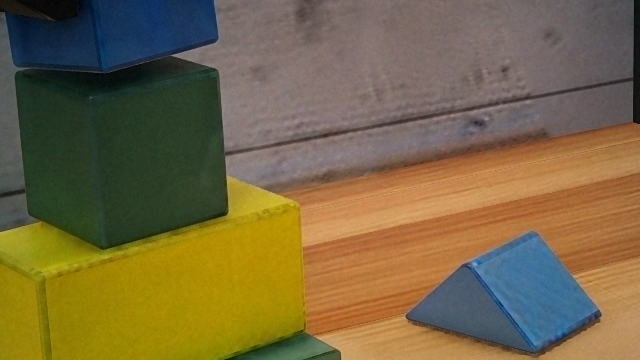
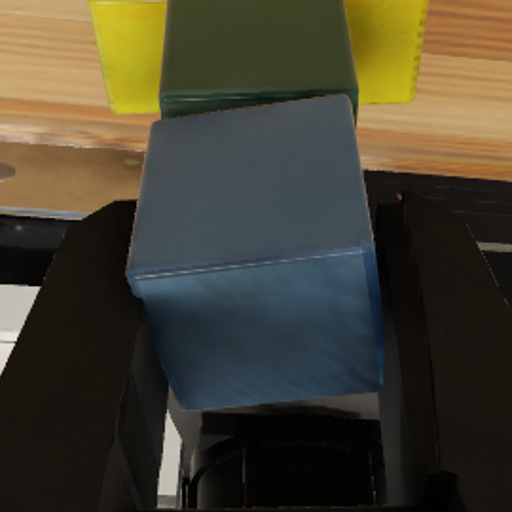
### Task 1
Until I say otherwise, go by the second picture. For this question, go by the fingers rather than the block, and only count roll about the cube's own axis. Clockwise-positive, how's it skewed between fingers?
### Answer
-7°

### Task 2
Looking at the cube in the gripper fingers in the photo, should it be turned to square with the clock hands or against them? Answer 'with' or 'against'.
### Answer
with

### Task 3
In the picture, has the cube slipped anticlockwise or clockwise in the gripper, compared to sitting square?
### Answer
anticlockwise

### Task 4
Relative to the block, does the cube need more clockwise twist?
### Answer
Yes.

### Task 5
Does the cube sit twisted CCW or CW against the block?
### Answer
It sits twisted 8° CCW.

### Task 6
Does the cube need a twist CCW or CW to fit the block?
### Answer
It needs an 8° twist CW.

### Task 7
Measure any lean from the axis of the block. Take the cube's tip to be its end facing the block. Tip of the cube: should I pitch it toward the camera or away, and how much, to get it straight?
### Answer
Toward, 6°
